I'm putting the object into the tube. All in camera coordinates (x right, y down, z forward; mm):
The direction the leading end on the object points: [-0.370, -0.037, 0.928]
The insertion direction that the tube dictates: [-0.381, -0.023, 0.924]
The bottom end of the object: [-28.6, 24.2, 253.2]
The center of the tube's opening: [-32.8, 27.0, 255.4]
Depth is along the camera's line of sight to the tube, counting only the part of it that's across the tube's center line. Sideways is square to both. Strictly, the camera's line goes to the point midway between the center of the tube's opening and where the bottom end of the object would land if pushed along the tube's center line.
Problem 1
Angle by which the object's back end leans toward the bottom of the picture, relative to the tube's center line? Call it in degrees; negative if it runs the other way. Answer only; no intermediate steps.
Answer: 1

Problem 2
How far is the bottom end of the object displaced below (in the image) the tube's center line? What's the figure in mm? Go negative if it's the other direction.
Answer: -3.9

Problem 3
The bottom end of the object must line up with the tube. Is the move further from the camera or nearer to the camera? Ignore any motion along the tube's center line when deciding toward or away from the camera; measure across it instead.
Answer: Nearer
